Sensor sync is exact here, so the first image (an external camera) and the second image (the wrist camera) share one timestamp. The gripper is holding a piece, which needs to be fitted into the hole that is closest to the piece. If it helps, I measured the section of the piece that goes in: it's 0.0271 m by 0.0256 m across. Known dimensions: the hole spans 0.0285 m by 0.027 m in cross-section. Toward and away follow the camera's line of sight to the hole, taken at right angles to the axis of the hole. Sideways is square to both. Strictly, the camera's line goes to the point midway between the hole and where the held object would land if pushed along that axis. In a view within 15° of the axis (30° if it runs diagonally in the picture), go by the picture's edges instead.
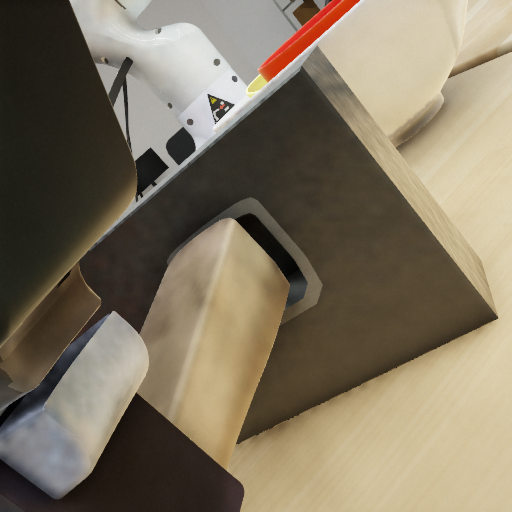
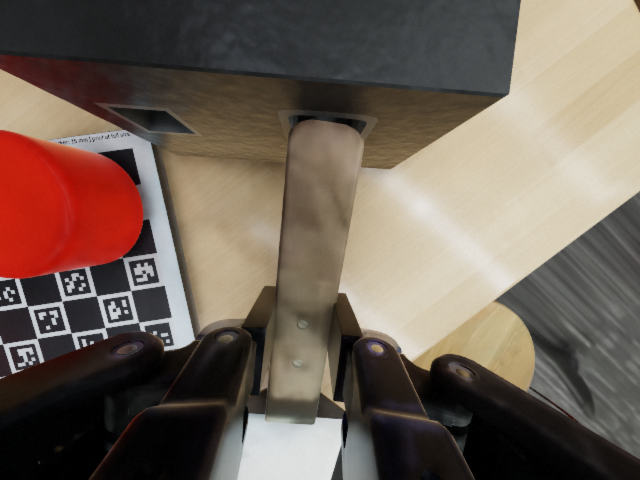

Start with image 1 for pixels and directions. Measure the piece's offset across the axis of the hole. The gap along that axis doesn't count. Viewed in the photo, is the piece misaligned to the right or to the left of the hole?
Left
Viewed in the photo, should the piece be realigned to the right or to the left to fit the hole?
Right
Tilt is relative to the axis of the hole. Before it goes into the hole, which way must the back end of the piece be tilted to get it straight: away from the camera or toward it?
The back end must be tilted 4° toward the camera.
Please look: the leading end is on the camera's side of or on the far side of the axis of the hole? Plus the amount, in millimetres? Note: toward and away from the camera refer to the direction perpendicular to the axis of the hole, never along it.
camera's side, 2 mm
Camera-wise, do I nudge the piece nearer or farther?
farther
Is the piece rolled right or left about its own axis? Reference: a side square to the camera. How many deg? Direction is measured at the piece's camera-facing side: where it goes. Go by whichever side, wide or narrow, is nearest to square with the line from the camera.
right, 24°
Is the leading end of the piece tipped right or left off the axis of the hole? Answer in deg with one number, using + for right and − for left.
1
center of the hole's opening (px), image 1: (246, 274)
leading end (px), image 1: (236, 267)
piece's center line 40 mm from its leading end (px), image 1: (180, 372)
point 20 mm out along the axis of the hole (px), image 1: (227, 317)
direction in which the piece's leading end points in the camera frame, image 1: [0.25, -0.52, 0.82]
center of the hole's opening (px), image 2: (325, 134)
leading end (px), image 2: (326, 134)
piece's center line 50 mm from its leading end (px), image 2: (310, 262)
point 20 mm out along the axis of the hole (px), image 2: (322, 185)
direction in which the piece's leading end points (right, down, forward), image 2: [0.12, -0.99, -0.10]
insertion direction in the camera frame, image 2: [0.05, -0.99, -0.09]
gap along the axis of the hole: 1 mm
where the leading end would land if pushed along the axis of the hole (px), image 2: (326, 130)
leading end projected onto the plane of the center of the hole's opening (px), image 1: (237, 264)
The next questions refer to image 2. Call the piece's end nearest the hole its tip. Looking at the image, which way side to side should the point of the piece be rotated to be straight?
Left
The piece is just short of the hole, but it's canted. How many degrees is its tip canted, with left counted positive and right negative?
-4°
